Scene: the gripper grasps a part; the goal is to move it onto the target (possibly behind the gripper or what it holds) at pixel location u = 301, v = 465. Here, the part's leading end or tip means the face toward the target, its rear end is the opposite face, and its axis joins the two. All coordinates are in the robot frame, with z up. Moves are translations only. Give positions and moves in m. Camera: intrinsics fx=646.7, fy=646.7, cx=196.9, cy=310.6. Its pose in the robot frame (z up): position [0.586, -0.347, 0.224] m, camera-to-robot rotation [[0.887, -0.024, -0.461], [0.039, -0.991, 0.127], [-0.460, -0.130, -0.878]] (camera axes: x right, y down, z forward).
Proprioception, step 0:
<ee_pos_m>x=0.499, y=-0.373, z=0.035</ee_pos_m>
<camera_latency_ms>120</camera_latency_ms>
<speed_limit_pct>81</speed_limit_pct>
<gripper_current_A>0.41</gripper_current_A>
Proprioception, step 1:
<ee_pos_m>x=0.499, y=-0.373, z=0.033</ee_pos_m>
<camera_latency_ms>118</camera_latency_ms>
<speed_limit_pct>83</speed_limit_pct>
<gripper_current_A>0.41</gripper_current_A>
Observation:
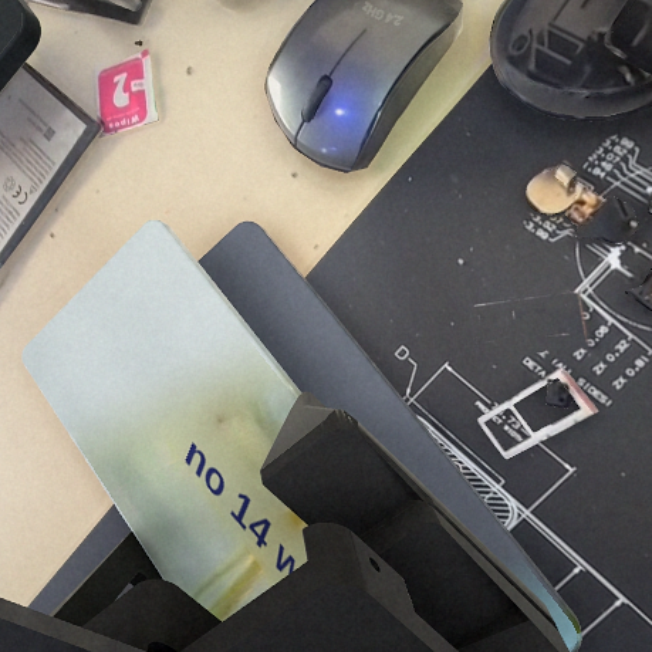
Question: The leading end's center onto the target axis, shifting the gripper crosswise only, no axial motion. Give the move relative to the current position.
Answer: x=0.017, y=0.006, z=0.000
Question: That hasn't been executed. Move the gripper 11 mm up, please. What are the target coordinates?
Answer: x=0.499, y=-0.373, z=0.044
